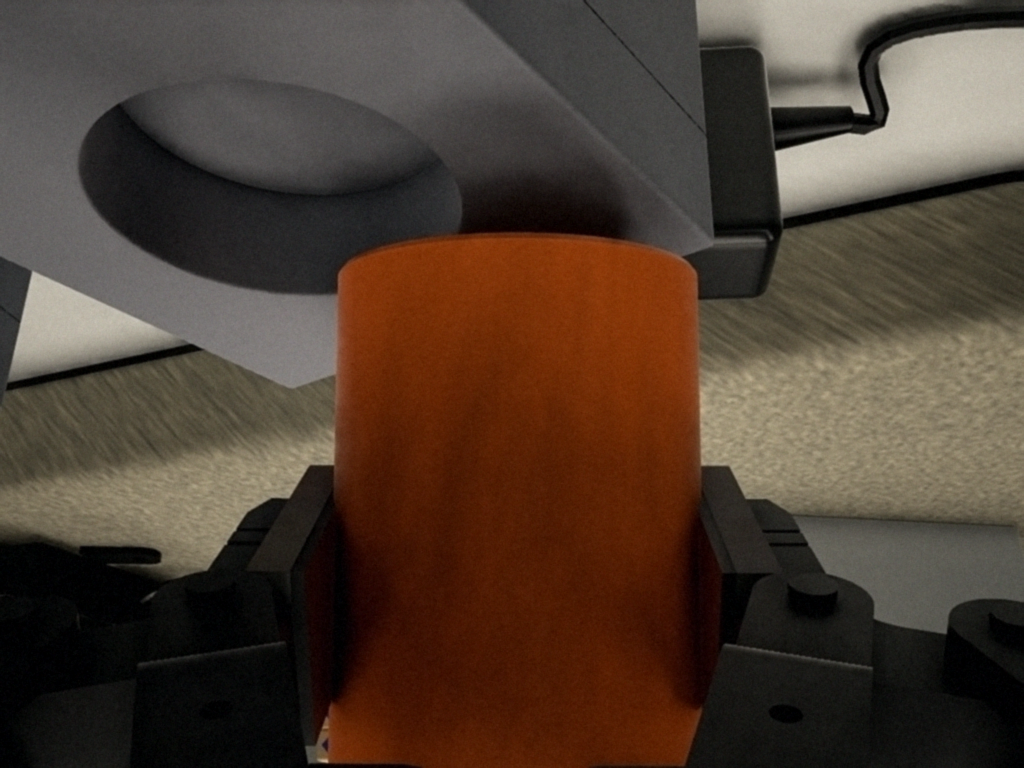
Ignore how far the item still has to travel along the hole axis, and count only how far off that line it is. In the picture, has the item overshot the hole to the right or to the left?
It has overshot to the right.

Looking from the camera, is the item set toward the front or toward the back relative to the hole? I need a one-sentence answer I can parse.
It is set toward the front.

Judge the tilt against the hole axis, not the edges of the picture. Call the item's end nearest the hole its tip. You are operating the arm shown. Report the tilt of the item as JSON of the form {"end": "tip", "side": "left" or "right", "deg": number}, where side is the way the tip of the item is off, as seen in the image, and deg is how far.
{"end": "tip", "side": "left", "deg": 3}

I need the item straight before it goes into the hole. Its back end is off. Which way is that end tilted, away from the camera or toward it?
Away from the camera.

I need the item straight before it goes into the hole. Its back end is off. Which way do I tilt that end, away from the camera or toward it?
Toward the camera.
